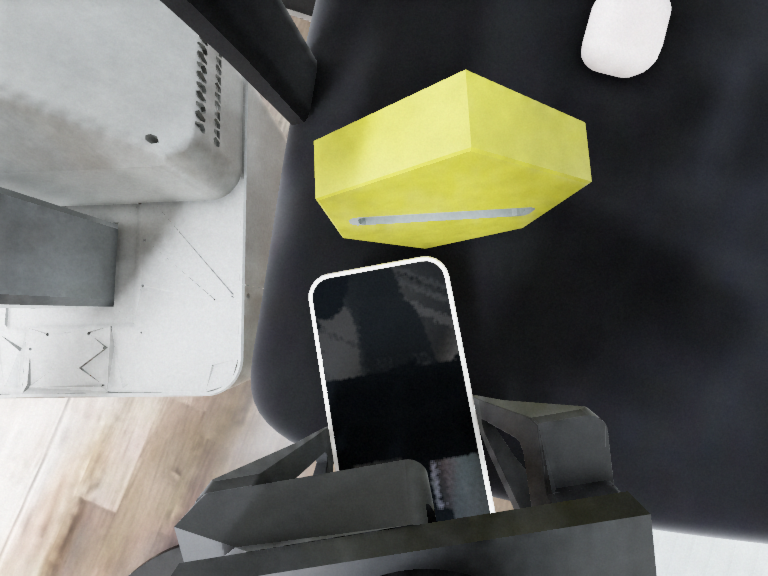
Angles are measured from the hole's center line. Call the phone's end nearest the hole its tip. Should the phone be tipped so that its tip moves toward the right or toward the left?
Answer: Its tip should move toward the right.

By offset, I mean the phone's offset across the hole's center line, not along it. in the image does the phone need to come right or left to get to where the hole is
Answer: right

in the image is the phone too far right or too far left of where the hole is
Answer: too far left

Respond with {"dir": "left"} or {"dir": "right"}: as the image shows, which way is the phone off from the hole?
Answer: {"dir": "left"}

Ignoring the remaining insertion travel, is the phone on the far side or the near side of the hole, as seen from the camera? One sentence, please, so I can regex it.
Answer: It is on the far side.
